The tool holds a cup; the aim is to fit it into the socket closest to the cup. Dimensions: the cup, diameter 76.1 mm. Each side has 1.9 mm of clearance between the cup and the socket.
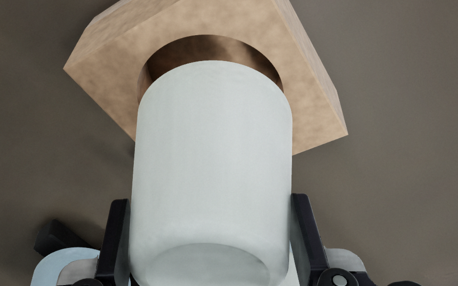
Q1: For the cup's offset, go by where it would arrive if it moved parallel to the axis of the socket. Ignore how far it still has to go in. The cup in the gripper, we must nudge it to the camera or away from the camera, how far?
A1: Away from the camera, 3.6 mm.
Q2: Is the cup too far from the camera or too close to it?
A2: Too close to the camera, by 3.6 mm.
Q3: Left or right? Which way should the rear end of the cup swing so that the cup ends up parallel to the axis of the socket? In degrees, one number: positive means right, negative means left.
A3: -1.2
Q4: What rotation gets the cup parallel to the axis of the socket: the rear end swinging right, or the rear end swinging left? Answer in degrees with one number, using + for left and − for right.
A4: +1.2
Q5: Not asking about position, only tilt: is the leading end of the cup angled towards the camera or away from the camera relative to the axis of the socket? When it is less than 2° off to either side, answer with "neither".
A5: neither
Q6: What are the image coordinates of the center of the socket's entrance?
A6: (209, 100)
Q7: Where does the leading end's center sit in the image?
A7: (214, 125)
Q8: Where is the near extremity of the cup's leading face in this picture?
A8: (220, 60)
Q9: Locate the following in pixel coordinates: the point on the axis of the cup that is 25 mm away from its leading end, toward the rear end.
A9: (213, 161)
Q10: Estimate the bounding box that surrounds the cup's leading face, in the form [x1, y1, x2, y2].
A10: [137, 60, 292, 177]
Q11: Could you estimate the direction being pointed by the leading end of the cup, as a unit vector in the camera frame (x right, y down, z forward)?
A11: [0.03, -0.66, 0.75]
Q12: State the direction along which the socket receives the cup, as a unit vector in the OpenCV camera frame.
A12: [0.05, -0.67, 0.74]
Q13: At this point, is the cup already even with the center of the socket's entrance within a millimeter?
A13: no
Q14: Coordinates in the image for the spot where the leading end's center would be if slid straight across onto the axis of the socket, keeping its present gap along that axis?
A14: (206, 130)
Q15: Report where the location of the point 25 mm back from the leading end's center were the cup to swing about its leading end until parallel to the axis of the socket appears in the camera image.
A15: (211, 161)
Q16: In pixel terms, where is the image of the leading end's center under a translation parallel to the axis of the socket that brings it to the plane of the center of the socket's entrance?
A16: (217, 95)
